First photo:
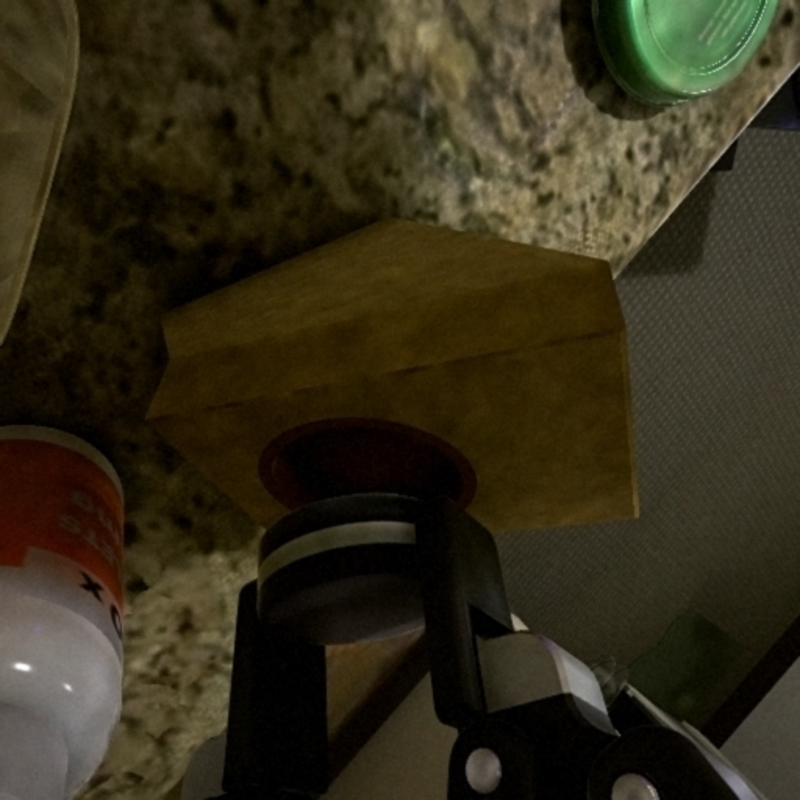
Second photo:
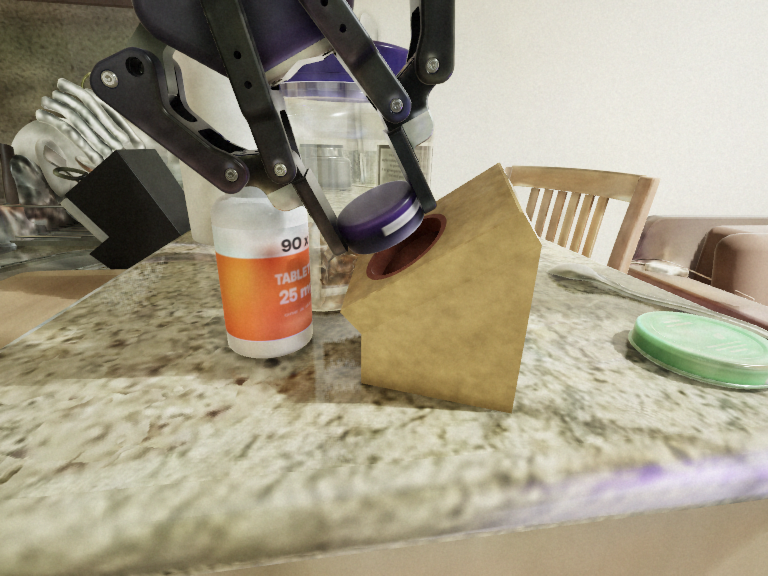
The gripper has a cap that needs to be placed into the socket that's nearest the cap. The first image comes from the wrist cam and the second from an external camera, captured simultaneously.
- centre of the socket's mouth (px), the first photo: [367, 484]
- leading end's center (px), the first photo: [356, 542]
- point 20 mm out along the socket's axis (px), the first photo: [357, 570]
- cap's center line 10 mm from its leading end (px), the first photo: [361, 588]
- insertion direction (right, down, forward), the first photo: [0.06, -0.77, 0.63]
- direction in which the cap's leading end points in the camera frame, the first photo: [-0.14, -0.76, 0.63]
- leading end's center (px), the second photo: [386, 228]
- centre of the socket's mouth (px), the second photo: [404, 245]
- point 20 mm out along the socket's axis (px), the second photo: [380, 214]
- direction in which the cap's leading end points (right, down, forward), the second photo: [0.43, 0.73, 0.53]
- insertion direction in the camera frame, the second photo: [0.59, 0.69, 0.41]
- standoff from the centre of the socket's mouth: 1.29 cm
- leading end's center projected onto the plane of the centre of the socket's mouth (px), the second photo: [401, 248]
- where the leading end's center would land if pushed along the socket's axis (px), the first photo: [362, 488]
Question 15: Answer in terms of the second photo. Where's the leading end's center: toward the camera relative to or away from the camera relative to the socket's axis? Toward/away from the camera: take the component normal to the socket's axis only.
toward
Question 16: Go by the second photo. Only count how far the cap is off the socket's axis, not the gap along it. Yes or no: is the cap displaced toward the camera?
Yes
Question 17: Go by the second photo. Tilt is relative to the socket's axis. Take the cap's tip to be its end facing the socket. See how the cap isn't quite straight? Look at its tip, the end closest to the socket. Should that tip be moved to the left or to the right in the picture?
Right
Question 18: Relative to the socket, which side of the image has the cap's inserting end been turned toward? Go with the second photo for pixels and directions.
Left
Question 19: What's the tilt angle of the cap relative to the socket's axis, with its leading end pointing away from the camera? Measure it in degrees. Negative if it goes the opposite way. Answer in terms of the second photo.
+7
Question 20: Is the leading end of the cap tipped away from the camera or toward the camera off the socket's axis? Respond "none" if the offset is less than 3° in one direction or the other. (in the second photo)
away
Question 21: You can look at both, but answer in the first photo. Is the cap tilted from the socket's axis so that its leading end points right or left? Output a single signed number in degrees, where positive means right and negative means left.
-12
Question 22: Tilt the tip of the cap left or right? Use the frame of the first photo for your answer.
Right
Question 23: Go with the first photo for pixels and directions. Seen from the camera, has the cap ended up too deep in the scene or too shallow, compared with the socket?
Too deep
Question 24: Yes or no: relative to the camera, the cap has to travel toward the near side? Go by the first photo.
Yes
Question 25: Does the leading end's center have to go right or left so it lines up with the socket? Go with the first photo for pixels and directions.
right
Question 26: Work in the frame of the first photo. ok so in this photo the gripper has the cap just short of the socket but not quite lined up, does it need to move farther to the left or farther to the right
farther to the right
